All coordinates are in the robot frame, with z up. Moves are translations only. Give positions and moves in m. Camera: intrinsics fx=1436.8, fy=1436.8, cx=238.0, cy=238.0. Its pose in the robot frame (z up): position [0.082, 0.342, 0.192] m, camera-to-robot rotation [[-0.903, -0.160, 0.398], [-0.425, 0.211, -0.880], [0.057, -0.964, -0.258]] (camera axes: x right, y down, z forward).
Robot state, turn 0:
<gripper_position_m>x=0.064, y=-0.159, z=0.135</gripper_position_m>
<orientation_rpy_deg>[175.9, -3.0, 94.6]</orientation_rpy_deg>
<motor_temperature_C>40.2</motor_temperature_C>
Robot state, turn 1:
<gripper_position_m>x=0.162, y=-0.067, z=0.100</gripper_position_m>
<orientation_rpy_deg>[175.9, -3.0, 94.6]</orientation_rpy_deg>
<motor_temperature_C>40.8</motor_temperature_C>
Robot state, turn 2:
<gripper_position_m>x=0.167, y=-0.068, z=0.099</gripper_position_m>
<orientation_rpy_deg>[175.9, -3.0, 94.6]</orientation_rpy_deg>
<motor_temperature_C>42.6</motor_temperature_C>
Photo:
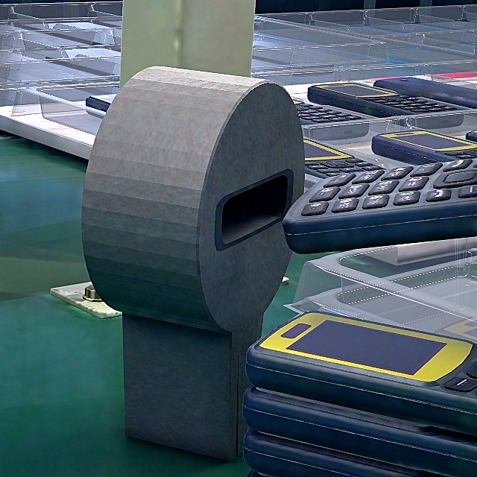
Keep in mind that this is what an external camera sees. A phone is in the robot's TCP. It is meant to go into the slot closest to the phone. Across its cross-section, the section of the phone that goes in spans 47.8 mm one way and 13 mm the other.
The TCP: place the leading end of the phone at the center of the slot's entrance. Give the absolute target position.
x=0.181, y=-0.068, z=0.099
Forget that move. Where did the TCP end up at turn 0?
x=0.064, y=-0.159, z=0.135
